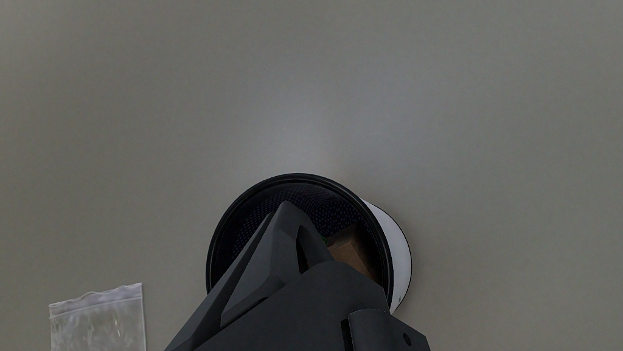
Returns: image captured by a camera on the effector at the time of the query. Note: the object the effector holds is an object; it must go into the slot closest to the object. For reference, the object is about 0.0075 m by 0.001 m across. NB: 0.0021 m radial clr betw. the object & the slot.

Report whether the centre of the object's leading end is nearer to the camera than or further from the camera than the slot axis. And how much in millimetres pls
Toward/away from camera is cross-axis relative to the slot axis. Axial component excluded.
Unclear from this view: somewhere between 13.0 mm nearer and 3.0 mm nearer. A closer look or another angle would help.
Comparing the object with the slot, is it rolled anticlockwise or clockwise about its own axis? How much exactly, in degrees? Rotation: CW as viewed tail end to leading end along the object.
Can't tell exactly from this view: somewhere between 31.0° clockwise and 1.0° clockwise. A closer look or another angle would help.
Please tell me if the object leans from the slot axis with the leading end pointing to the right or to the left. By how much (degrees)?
Right, 15.7°
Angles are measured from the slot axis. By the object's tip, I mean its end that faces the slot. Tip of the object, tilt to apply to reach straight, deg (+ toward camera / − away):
17.9°
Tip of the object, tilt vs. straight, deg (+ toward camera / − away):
-17.9°
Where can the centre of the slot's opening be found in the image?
[324, 247]
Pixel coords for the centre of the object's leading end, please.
[325, 246]
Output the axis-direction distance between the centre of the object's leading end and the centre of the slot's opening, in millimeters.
1.4 mm
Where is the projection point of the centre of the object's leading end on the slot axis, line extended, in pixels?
[323, 245]
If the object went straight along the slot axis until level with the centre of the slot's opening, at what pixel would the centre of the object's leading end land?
[326, 248]
